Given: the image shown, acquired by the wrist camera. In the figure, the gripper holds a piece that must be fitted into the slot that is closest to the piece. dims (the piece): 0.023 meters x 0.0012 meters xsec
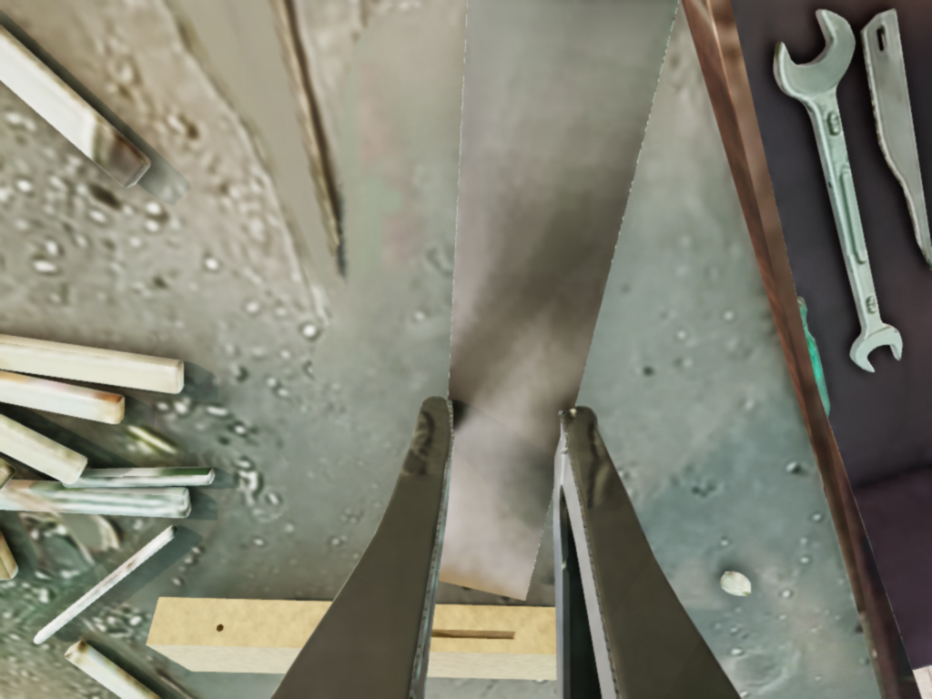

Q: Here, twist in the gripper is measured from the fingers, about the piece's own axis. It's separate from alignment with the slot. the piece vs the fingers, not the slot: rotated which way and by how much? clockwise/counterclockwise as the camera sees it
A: clockwise, 9.5°
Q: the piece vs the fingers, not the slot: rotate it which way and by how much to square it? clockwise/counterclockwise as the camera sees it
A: counterclockwise, 9.5°
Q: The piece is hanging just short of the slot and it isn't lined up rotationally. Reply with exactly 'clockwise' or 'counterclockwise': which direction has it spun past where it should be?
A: clockwise
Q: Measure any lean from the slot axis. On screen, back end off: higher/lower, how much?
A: Higher, 10.2°
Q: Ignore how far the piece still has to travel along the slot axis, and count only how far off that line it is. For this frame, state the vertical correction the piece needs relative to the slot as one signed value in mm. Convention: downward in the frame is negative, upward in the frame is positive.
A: -9.2 mm
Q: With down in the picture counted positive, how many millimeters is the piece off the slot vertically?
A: -9.2 mm
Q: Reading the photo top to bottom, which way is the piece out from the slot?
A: Toward the top
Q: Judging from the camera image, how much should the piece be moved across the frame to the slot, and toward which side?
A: 2.6 mm toward the left
